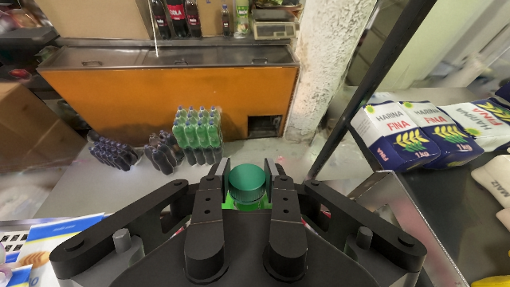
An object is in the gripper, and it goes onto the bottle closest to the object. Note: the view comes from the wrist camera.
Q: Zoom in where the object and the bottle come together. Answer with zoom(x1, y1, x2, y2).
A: zoom(200, 150, 300, 250)
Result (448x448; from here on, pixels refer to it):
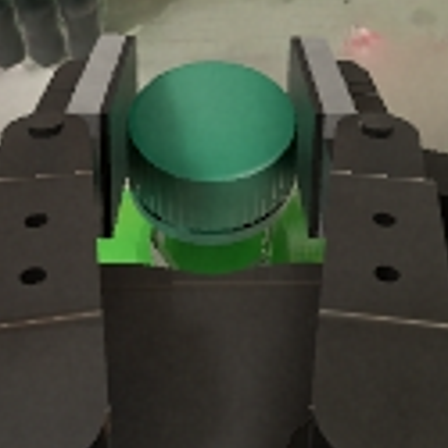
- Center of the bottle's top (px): (214, 223)
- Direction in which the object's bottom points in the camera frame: [-0.03, 0.82, 0.57]
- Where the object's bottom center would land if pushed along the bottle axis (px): (211, 205)
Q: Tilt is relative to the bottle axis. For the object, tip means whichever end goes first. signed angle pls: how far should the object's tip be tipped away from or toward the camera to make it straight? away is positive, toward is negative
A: +15.5°
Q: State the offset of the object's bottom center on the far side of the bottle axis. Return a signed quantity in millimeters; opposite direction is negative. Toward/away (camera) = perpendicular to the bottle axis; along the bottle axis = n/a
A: 3.7
